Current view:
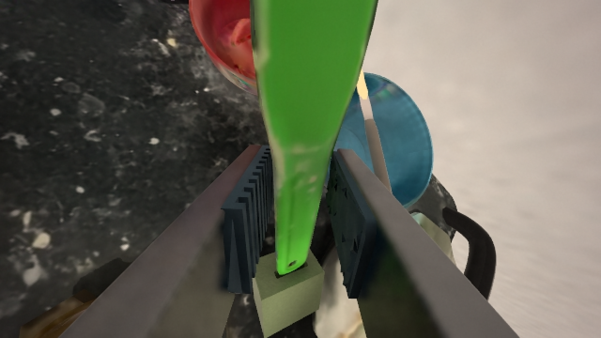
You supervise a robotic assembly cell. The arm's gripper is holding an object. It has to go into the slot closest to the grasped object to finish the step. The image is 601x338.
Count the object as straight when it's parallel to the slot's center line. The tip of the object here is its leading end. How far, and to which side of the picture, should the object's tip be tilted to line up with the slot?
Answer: 2° to the right
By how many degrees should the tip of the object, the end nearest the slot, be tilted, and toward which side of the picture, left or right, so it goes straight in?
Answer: 2° to the right
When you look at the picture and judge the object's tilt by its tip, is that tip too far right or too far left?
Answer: The tip is too far left.
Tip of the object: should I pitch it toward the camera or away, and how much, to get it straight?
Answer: Toward, 14°
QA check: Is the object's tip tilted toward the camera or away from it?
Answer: The tip is tilted 14° away from the camera.
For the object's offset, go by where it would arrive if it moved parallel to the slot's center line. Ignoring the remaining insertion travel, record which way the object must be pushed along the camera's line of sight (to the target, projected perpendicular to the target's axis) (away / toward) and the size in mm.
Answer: Away, 2 mm
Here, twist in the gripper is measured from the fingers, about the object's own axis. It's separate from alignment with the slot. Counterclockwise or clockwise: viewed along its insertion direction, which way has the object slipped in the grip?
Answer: It has slipped counterclockwise in the grip.
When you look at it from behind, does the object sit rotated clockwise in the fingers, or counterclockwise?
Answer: counterclockwise
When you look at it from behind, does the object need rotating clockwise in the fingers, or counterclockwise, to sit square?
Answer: clockwise
